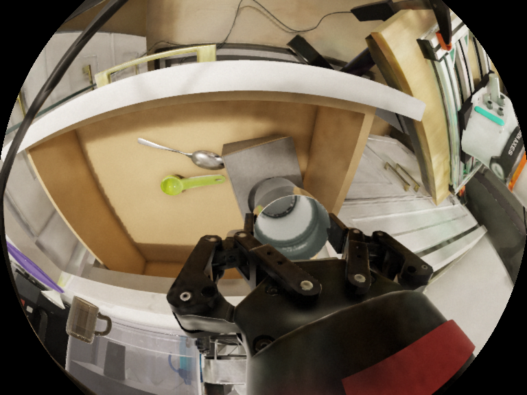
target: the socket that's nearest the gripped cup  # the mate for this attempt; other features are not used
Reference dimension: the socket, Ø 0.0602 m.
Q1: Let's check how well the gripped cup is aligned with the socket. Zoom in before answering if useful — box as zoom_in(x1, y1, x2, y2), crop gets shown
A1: zoom_in(230, 120, 370, 260)
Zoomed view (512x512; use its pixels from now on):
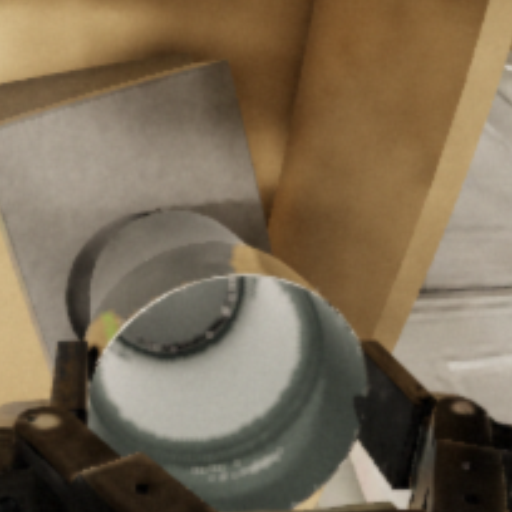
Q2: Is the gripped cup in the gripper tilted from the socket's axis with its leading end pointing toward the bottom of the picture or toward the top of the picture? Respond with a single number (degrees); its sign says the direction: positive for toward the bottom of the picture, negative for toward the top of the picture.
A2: -2
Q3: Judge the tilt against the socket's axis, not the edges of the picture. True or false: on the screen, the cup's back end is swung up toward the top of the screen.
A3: False
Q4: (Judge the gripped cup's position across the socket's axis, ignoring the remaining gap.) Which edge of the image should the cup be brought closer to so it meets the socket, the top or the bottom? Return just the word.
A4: bottom
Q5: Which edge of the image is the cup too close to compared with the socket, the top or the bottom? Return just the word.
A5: top
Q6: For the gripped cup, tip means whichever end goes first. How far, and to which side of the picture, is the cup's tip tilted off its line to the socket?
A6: 13° to the right
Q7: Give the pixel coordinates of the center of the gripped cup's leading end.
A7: [170, 286]
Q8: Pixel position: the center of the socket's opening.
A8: [145, 292]
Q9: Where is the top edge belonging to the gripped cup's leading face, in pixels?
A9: [171, 216]
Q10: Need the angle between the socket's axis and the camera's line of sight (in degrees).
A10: 25°
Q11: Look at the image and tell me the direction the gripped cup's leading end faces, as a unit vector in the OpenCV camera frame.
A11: [-0.08, -0.30, 0.95]
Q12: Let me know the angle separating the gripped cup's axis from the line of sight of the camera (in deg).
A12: 20°
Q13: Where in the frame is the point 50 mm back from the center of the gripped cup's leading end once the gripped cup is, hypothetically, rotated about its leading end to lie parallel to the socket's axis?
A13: [231, 328]
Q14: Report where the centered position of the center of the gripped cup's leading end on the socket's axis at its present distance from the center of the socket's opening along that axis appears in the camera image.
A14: [151, 297]
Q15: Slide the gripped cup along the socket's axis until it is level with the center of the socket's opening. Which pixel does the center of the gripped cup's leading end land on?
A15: [163, 281]
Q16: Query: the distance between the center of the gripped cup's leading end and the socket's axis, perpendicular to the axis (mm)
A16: 8 mm
